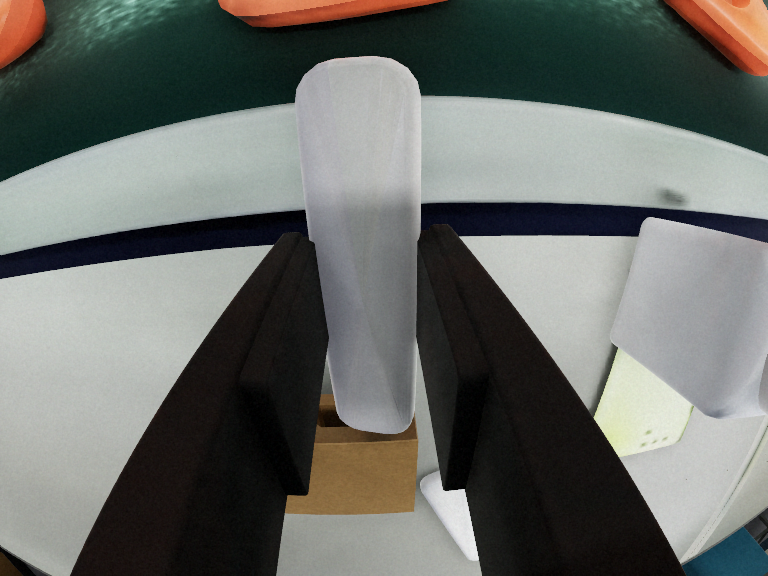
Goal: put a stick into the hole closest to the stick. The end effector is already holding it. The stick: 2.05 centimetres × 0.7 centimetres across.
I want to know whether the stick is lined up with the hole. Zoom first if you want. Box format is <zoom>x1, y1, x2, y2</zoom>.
<zoom>160, 100, 630, 570</zoom>
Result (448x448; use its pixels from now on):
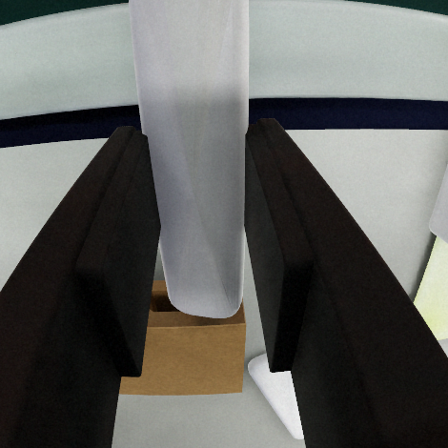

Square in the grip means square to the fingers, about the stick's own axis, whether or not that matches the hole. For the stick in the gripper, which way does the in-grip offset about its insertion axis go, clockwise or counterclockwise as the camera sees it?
clockwise

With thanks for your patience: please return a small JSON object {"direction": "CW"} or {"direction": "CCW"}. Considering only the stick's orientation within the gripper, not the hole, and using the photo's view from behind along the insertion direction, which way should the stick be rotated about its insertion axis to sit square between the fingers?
{"direction": "CCW"}

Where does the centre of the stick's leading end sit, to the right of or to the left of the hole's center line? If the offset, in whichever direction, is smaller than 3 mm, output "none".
Right

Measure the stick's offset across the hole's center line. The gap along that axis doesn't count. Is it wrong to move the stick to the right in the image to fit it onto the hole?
Yes

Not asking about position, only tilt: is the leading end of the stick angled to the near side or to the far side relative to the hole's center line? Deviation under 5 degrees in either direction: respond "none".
none

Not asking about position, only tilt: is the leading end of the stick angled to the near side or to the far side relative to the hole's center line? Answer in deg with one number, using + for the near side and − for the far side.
-1

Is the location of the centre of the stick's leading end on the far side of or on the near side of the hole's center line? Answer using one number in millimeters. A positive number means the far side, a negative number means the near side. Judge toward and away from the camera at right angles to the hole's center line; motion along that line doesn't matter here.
-10.5

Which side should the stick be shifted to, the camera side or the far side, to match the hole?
The far side, 10.5 mm.

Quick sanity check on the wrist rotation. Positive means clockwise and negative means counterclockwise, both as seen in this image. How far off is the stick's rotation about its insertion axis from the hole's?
13°

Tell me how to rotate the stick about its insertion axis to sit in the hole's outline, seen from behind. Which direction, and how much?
Counterclockwise, 13 degrees

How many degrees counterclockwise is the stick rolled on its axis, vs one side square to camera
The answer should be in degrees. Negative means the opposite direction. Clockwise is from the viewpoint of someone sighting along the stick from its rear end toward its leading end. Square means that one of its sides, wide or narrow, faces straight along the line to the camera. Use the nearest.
-15
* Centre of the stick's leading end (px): [206, 310]
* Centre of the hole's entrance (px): [182, 300]
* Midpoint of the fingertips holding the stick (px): [199, 174]
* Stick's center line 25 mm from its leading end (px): [201, 248]
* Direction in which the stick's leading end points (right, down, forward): [0.03, 0.85, 0.53]
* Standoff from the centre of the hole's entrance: 6.6 mm
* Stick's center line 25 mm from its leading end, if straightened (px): [200, 247]
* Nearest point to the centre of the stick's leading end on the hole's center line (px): [180, 286]
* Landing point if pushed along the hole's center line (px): [207, 323]
